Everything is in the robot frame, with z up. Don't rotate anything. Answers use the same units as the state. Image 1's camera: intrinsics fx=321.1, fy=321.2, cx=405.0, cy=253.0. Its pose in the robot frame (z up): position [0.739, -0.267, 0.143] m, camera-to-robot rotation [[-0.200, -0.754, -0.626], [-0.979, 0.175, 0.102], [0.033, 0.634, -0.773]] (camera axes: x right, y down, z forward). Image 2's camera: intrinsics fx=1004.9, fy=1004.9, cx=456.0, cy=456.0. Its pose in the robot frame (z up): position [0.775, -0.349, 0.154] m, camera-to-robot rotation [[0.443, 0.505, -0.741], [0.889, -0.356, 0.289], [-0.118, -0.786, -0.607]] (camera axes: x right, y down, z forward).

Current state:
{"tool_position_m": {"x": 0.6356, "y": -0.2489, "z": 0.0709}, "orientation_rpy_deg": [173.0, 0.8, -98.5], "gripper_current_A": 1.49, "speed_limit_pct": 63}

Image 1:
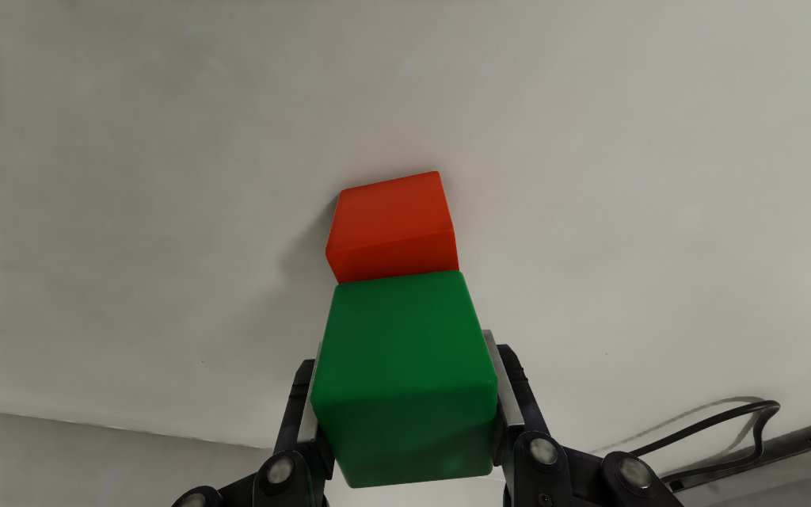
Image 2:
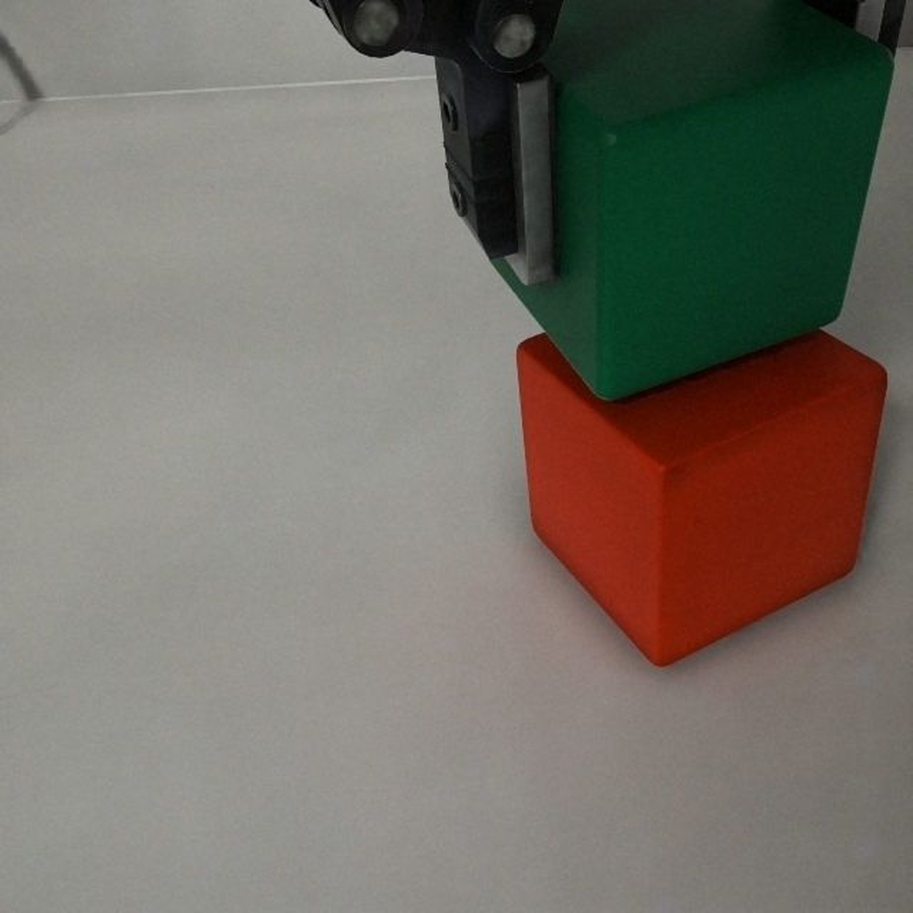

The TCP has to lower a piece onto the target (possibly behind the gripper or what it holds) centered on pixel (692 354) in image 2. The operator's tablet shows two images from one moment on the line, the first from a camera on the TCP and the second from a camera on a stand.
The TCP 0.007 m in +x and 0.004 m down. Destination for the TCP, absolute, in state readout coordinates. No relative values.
{"x": 0.6426, "y": -0.2489, "z": 0.0669}
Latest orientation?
[173.0, 0.8, -98.5]
